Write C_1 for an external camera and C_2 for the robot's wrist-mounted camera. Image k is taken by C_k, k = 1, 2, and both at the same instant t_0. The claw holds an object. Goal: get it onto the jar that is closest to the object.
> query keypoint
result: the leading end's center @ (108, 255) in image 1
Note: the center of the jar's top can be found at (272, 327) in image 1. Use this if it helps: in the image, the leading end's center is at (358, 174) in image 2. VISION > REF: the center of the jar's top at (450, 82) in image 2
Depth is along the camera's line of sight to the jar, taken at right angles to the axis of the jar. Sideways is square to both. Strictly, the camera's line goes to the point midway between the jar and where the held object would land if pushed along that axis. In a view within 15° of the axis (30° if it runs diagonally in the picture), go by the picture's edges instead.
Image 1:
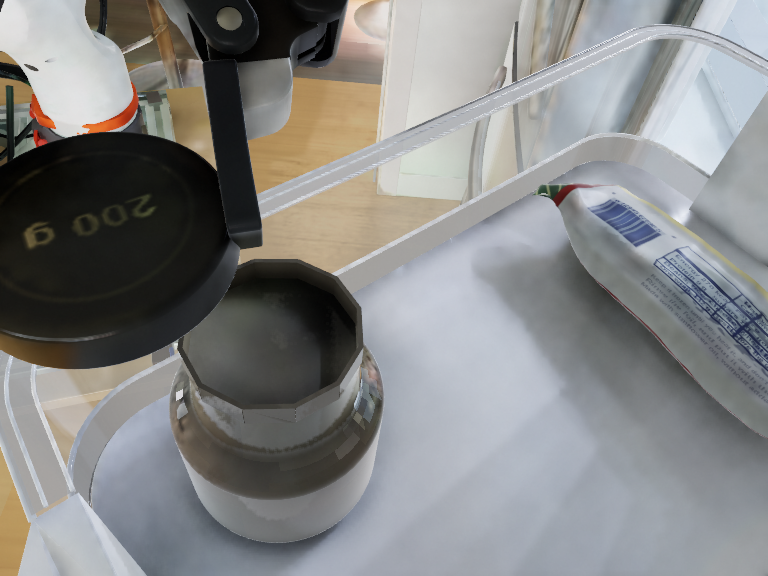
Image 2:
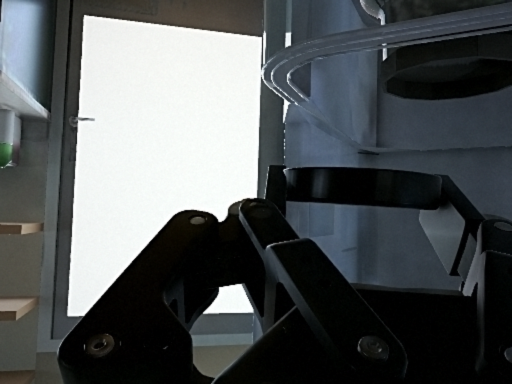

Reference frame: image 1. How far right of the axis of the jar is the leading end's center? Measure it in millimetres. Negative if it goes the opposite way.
-34.2
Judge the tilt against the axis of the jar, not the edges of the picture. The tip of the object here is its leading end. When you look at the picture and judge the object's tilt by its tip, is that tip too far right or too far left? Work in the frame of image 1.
The tip is too far right.
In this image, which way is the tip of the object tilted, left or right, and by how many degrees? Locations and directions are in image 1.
Right, 2 degrees
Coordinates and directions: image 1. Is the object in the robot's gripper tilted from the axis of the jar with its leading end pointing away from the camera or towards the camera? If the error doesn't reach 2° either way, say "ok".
ok
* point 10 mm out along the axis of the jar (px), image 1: (270, 306)
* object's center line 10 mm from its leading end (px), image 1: (94, 226)
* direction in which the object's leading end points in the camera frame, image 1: [-0.06, 0.58, 0.81]
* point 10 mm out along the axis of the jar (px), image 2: (449, 108)
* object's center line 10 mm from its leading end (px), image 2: (356, 200)
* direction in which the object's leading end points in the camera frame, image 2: [0.06, -1.00, 0.02]
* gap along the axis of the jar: 37.1 mm
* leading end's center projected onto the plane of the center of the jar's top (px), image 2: (360, 79)
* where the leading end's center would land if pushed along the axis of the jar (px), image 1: (144, 343)
